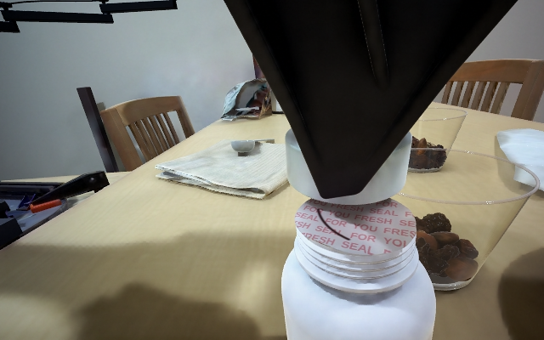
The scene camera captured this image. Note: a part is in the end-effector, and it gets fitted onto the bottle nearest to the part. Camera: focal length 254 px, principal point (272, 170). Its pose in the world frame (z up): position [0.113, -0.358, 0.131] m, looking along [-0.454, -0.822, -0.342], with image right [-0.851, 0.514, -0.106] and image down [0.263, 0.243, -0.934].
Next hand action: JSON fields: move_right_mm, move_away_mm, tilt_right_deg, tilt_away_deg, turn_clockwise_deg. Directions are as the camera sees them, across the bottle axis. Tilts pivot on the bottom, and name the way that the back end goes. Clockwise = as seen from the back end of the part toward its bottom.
{"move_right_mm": 3.6, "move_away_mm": -22.4, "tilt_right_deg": -3, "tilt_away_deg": 6, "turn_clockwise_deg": 0}
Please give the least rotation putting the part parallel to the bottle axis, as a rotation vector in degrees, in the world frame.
[6, -3, 0]
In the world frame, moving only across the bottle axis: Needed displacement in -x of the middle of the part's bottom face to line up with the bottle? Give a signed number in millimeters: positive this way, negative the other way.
-13.8
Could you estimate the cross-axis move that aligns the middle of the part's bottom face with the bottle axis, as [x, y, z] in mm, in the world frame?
[13.8, 18.0, 0.0]
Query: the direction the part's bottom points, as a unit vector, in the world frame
[-0.04, -0.11, -0.99]
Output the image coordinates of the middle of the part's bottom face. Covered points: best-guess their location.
(342, 172)
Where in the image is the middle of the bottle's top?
(353, 214)
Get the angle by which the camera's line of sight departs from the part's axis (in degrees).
62°
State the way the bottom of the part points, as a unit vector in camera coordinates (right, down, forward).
[0.09, 0.89, 0.45]
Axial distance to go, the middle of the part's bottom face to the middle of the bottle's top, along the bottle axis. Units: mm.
5.3 mm
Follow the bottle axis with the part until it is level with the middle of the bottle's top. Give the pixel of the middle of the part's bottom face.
(343, 185)
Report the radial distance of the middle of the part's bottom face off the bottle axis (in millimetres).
22.7 mm
